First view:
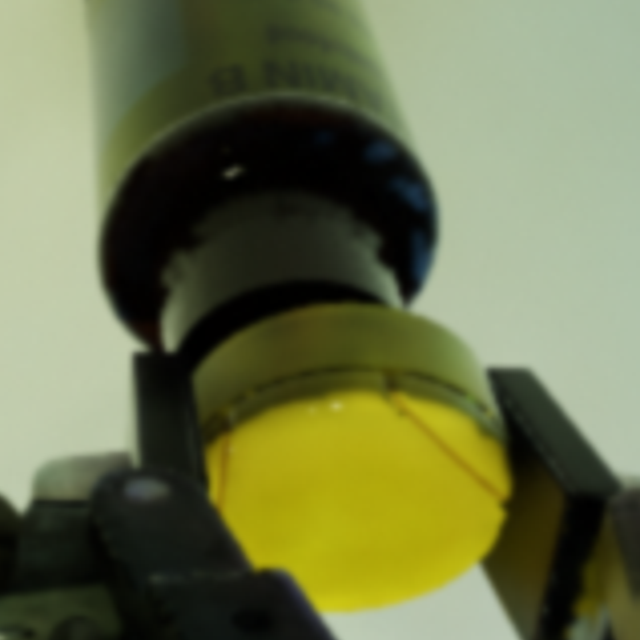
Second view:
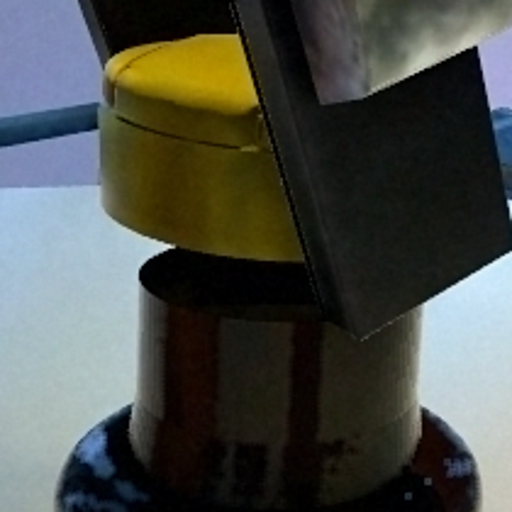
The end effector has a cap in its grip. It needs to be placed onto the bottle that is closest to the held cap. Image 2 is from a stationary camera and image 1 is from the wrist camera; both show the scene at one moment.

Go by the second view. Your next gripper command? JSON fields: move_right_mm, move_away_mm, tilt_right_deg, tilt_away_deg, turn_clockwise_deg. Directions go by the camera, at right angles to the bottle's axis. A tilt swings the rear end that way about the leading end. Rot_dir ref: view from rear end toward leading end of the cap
{"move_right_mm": 1.2, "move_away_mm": -4.6, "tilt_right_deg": -2, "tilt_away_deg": 3, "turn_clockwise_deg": 0}
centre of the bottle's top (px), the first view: (290, 374)
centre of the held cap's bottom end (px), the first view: (331, 419)
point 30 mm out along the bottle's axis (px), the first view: (325, 552)
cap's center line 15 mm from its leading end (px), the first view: (344, 508)
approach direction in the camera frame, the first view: [-0.01, -0.72, 0.69]
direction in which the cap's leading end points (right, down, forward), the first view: [0.05, -0.72, 0.69]
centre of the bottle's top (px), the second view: (285, 273)
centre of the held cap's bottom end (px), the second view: (278, 202)
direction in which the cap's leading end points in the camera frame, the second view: [-0.12, 0.96, 0.26]
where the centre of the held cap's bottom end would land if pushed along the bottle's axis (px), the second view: (275, 261)
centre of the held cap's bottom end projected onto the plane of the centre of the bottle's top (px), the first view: (323, 381)
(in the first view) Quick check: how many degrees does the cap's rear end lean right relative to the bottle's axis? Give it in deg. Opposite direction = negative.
-3.3
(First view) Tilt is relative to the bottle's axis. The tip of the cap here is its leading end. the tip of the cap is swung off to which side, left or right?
right
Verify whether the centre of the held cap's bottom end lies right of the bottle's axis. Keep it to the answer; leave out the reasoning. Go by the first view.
yes
